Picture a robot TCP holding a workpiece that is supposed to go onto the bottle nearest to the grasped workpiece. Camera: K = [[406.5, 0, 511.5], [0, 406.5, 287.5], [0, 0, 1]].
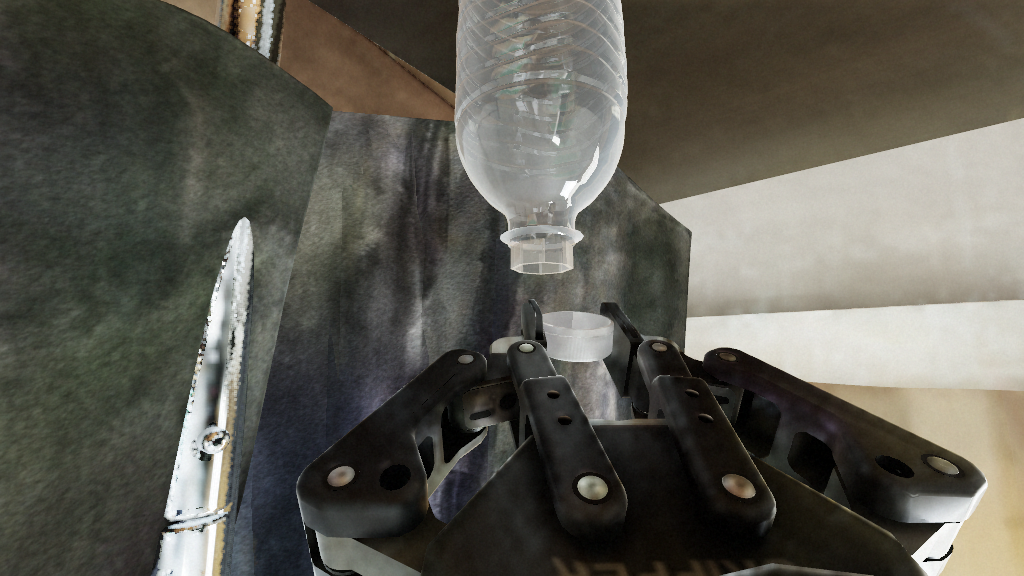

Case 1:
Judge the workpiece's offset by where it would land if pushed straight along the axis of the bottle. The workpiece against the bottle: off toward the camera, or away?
away

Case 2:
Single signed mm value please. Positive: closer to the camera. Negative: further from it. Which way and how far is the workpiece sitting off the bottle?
-6.0

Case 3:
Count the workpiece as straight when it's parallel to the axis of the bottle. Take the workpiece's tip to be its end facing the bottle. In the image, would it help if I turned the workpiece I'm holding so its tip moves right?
No

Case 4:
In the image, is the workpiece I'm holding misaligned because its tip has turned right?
Yes

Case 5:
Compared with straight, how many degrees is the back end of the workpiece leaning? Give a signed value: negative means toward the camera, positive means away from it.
+18°

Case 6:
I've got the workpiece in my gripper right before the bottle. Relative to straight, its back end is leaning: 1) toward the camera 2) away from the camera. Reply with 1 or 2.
2

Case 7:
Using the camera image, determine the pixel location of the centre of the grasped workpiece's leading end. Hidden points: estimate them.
(575, 319)

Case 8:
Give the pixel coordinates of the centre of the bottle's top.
(542, 268)

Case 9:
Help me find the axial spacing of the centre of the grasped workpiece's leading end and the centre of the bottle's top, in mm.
18.7

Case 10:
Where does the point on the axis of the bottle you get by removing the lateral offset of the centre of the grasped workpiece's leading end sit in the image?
(542, 318)

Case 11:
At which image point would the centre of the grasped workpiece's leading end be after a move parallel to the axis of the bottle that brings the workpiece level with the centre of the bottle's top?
(573, 271)

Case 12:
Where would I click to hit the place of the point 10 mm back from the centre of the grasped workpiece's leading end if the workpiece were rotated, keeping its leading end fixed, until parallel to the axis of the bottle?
(575, 346)
